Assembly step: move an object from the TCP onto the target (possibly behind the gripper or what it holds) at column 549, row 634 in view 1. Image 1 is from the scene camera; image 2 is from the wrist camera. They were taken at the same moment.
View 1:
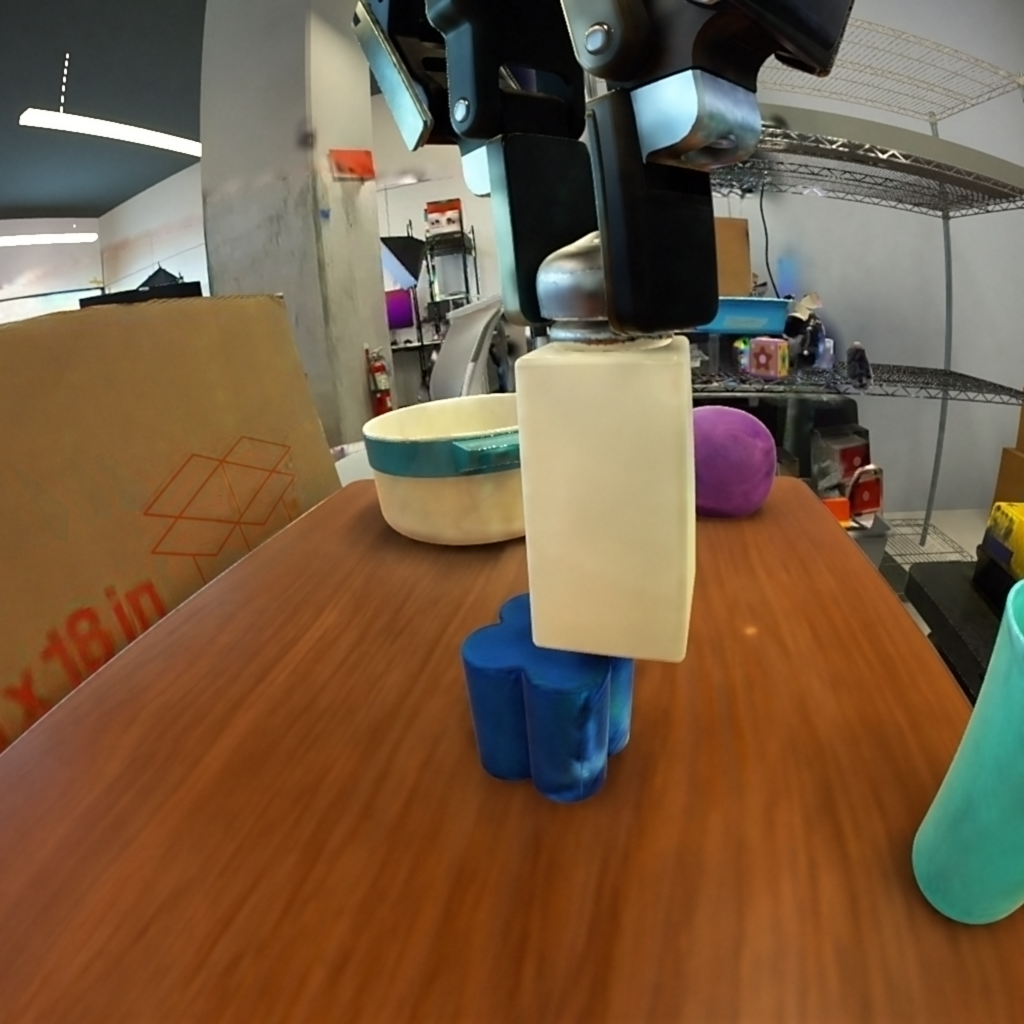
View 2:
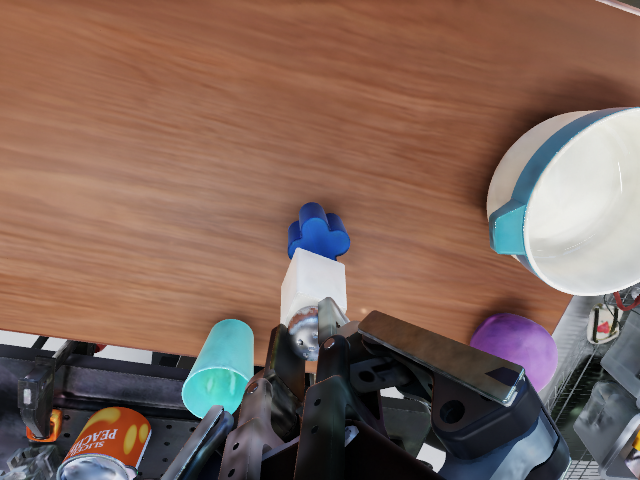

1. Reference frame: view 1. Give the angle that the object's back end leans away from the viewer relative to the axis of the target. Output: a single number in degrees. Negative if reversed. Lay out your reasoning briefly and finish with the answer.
If it were straight, the object would be seen about 58° from end-on
It's seen about 53° from end-on
Its back end leans 58 - 53 = 5° toward the viewer, so its leading end points away from the viewer
Answer: -5
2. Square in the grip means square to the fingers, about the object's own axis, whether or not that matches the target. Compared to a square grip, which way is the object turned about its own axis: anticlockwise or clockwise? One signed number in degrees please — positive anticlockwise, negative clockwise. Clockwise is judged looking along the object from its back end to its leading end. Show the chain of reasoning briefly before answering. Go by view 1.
Across its leading end, its midline runs from (554, 601) to (690, 614)
Square in the fingers, that would run from (575, 581) to (674, 638)
So it's rolled about 34° anticlockwise
Answer: 34
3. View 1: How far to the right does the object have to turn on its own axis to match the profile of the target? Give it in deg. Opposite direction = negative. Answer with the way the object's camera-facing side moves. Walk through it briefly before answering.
Across its leading end, its midline runs from (554, 601) to (690, 614)
Matched to the target, that would run from (559, 594) to (688, 622)
So it's rolled about 11° to the right
Answer: -11
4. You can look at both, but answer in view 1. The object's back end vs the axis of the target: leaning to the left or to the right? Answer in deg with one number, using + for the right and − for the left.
-1
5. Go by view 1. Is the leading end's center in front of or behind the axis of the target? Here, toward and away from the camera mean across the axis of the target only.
In front
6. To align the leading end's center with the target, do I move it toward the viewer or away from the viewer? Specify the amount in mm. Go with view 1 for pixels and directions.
3.0 mm away
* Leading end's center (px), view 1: (621, 608)
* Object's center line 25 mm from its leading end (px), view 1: (620, 509)
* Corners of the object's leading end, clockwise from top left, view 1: (573, 563), (695, 572), (684, 666), (531, 648)
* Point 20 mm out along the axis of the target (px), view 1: (545, 561)
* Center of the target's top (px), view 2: (319, 247)
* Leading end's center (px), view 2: (312, 275)
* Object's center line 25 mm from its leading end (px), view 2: (312, 292)
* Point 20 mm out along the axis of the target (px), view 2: (321, 259)
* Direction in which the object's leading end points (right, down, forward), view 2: [-0.01, -0.33, 0.94]
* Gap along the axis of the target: 8.8 mm
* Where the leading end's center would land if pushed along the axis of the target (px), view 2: (311, 269)
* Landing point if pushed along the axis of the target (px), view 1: (620, 639)
